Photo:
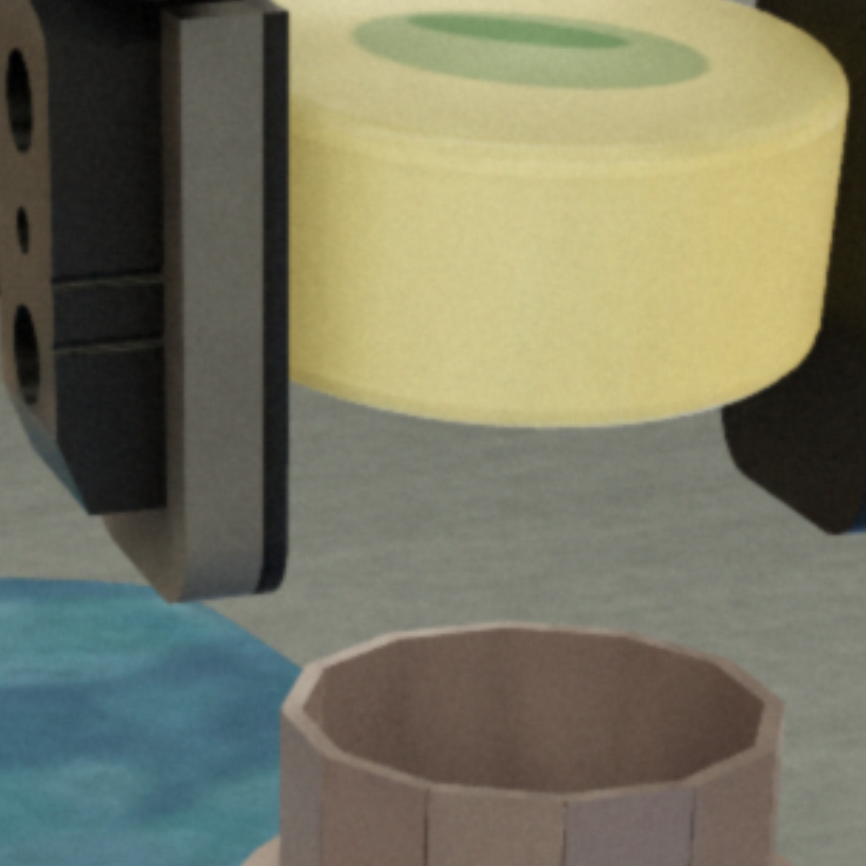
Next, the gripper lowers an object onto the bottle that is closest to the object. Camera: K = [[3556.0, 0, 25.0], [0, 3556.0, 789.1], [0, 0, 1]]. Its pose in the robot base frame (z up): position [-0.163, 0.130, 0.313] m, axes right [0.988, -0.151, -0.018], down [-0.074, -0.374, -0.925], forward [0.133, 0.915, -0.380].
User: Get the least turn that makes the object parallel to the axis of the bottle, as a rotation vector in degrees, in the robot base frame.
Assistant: [-6, -1, 0]
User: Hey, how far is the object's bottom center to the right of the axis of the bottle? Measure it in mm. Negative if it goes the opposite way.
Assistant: -2.8
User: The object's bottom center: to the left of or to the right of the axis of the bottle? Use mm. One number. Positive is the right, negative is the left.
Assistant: -2.8
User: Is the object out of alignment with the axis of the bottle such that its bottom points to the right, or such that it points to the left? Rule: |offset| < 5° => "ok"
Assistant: ok
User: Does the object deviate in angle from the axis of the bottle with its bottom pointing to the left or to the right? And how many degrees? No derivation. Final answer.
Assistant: left, 3°
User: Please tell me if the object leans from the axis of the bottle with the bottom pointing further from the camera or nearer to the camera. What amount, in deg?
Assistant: further, 6°
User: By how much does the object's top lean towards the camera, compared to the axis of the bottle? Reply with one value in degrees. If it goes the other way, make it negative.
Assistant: 6
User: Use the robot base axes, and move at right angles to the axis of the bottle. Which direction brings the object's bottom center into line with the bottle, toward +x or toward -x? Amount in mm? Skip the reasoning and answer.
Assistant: +x, 3.1 mm
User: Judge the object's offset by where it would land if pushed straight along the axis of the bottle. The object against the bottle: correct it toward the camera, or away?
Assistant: away
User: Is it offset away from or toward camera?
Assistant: Toward
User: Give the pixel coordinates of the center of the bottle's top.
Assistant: [533, 705]
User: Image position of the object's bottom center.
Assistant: [505, 316]
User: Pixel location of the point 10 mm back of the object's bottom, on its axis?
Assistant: [518, 169]
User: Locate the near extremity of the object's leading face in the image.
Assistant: [498, 434]
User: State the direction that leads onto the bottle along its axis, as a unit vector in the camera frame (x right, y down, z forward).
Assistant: [0.02, 0.92, 0.38]
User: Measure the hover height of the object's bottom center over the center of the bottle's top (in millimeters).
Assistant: 27.8 mm
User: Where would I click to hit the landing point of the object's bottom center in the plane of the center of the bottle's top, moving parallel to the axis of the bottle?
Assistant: [492, 711]
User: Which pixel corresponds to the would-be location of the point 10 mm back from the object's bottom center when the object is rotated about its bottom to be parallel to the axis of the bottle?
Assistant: [511, 165]
